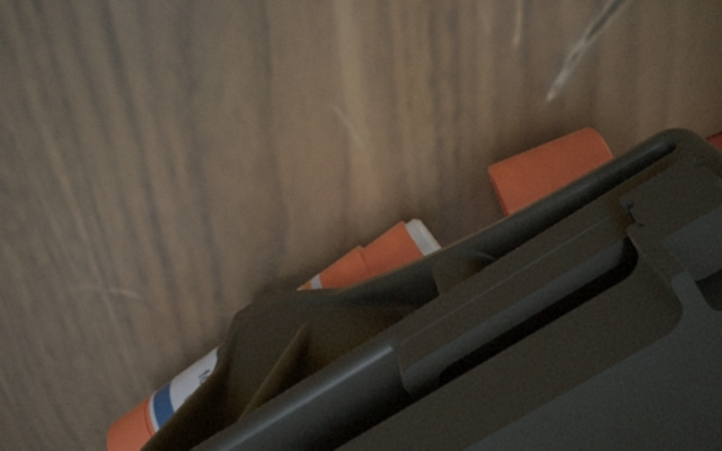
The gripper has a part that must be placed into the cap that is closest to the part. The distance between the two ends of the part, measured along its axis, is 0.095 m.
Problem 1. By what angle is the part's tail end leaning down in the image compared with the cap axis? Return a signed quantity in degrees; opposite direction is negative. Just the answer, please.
14

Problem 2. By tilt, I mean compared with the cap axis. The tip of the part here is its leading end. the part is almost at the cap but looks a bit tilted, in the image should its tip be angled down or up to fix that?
its tip should be angled down.

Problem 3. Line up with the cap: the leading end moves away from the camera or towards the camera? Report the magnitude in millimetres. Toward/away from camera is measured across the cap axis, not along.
Unclear from this view: somewhere between 14.0 mm towards and 12.0 mm away. A closer look or another angle would help.

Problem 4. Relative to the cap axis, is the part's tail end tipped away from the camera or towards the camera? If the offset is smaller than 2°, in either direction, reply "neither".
neither

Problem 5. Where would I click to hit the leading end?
(441, 251)

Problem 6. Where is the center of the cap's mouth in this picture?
(507, 216)

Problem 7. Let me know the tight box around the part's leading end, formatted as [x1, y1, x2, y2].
[416, 216, 466, 286]

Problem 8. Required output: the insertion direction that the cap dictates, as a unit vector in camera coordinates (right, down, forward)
[0.92, -0.37, -0.14]

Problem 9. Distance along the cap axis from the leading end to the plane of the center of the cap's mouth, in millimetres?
17.8 mm

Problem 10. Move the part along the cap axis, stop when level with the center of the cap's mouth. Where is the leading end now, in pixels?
(510, 224)

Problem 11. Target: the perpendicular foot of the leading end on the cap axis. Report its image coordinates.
(439, 243)
